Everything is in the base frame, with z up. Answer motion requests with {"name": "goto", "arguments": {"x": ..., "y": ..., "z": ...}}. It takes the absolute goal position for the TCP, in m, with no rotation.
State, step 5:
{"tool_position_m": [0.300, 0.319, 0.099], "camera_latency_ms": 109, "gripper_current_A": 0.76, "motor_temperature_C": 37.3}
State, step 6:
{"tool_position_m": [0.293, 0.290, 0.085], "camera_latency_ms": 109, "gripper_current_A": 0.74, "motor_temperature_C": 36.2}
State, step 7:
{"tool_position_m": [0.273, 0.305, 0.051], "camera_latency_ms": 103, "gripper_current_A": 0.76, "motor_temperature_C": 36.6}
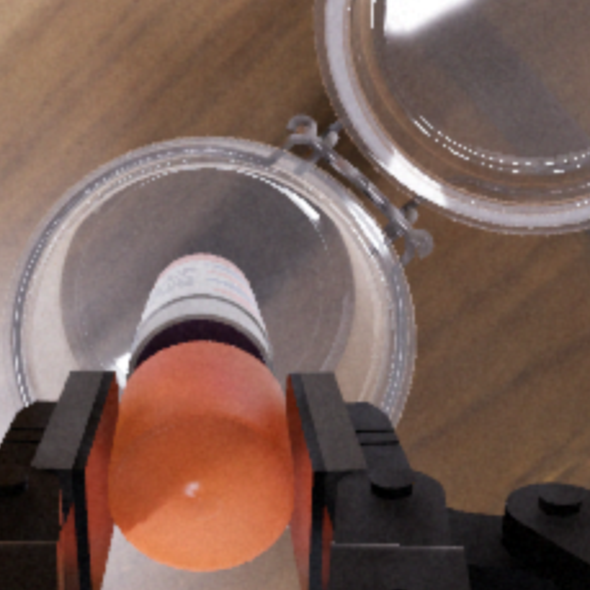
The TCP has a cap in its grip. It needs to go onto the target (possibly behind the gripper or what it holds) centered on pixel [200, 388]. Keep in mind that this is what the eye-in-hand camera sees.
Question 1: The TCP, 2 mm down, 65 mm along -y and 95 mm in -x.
{"name": "goto", "arguments": {"x": 0.178, "y": 0.240, "z": 0.049}}
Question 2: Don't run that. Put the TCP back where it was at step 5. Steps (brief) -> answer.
Now at [0.273, 0.305, 0.051]
Move by [0.027, 0.014, 0.048]
x: 0.273 + 0.027 = 0.300
y: 0.305 + 0.014 = 0.319
z: 0.051 + 0.048 = 0.099
Answer: {"name": "goto", "arguments": {"x": 0.300, "y": 0.319, "z": 0.099}}
